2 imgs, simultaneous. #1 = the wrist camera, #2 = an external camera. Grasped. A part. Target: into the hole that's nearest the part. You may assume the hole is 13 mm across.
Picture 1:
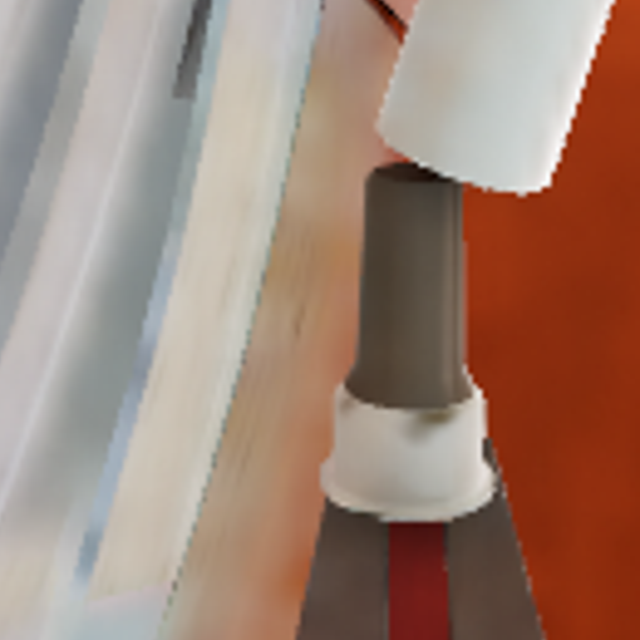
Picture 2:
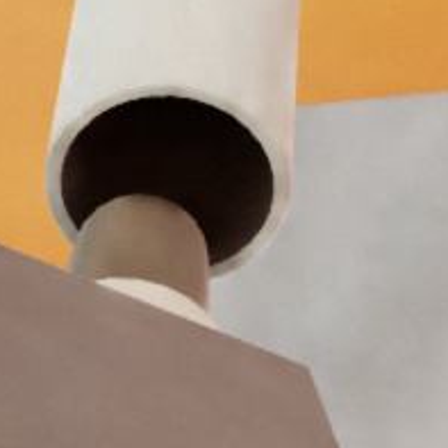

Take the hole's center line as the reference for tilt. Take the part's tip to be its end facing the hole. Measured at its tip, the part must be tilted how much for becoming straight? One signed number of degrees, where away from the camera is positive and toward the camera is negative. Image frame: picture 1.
-2.5°
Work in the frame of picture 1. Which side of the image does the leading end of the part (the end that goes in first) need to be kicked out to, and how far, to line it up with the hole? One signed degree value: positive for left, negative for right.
-16.0°
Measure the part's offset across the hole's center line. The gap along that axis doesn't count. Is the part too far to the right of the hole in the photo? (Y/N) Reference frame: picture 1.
N
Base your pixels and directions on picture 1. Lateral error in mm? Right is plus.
-3.3 mm
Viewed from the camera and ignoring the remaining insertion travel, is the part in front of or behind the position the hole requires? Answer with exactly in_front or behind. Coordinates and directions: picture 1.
in_front
